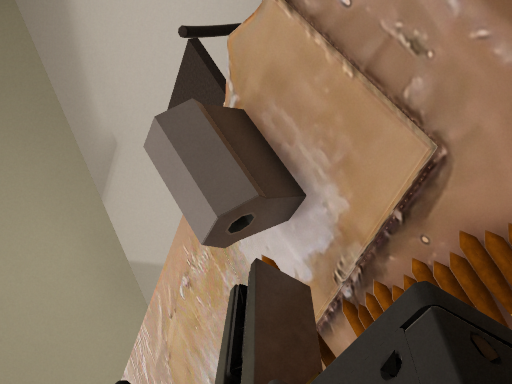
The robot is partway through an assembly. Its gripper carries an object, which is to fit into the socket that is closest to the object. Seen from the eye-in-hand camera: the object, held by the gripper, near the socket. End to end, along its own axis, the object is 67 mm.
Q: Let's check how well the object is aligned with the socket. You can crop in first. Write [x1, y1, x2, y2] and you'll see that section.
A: [180, 180, 280, 280]
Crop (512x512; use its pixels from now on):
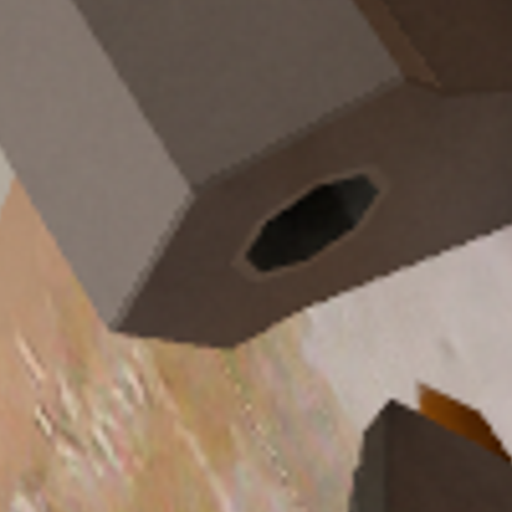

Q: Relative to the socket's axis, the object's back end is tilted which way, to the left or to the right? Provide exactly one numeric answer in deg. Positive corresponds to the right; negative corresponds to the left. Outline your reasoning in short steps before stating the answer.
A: Leading end at (416, 380)
10 mm back along its center line: (484, 485)
If it were straight, that would be at (483, 483)
The difference has a component of 0.0 px to the left
At about 12.79 px/mm, that's 0.0 / 12.79 = 0.0 mm
Its back end leans asin(0.0 / 10) = 0° that way
Answer: 0

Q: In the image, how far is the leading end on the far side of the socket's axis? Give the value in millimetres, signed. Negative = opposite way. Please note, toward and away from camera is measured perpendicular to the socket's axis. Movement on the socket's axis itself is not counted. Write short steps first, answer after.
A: Leading end at (416, 380), socket at (312, 224)
Gap along the axis ≈ 14.8 mm
Pushed straight in, it lands at (323, 235)
Its miss has a component of 15.5 px further from the camera
Scale that way ≈ 4.63 px/mm
Offset = 15.5 / 4.63 = 3.3 mm
Answer: 3.3

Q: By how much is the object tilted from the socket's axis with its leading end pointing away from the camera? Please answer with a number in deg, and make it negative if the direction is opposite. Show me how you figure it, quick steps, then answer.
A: Leading end at (416, 380)
10 mm back along its center line: (484, 485)
If it were straight, that would be at (483, 483)
The difference has a component of 3.6 px further from the camera
At about 3.42 px/mm, that's 3.6 / 3.42 = 1.1 mm
Its back end leans asin(1.1 / 10) = 6° that way, so its leading end points nearer to the camera
Answer: -6

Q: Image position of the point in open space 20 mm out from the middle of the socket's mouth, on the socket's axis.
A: (441, 424)
